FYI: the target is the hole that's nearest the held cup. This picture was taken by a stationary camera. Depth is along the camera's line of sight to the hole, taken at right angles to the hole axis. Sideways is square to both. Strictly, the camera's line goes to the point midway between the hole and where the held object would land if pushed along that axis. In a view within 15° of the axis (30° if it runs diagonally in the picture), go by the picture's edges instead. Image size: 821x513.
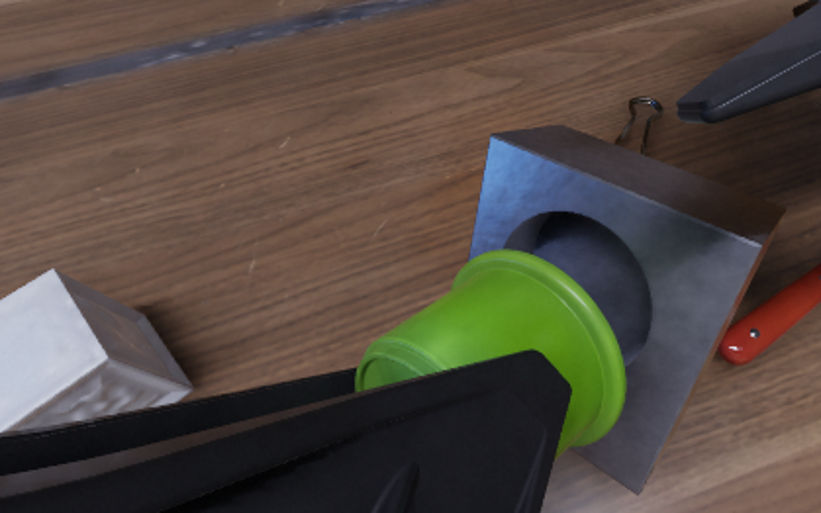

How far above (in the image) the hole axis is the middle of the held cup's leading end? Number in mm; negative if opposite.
-5.3
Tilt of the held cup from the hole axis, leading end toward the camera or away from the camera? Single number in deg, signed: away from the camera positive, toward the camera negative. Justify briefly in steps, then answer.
If it were straight, the held cup would be seen about 44° from end-on
It's seen about 50° from end-on
Its back end leans 50 - 44 = 6° away from the camera, so its leading end points toward the camera
Final answer: -6
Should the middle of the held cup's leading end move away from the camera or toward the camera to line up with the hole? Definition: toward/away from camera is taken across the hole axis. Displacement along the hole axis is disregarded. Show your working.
Leading end at (531, 348), hole at (567, 297)
Gap along the axis ≈ 32.7 mm
Pushed straight in, it lands at (593, 300)
Its miss has a component of 18.9 px toward the camera
Scale that way ≈ 2.76 px/mm
Offset = 18.9 / 2.76 = 6.8 mm
Final answer: Away
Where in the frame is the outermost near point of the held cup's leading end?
(597, 302)
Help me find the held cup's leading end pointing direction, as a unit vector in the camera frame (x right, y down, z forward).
[0.60, -0.36, 0.72]
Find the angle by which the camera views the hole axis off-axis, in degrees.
37°
